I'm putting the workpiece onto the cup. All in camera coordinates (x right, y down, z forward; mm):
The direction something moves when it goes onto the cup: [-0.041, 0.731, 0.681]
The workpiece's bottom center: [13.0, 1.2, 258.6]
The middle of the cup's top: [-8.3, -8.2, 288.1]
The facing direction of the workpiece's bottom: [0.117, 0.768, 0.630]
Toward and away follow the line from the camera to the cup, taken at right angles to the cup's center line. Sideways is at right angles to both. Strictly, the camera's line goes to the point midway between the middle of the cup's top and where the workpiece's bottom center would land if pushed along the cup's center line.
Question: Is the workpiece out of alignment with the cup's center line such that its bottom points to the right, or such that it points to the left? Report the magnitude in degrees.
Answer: 9 degrees right
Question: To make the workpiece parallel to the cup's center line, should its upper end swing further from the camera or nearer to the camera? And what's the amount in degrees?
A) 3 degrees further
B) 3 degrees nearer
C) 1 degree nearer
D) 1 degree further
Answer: B
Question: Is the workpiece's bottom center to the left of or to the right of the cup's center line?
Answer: right
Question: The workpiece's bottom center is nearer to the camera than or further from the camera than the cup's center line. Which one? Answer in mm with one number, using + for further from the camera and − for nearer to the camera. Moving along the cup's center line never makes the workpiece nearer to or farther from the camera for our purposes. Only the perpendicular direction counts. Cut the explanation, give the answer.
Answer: -27
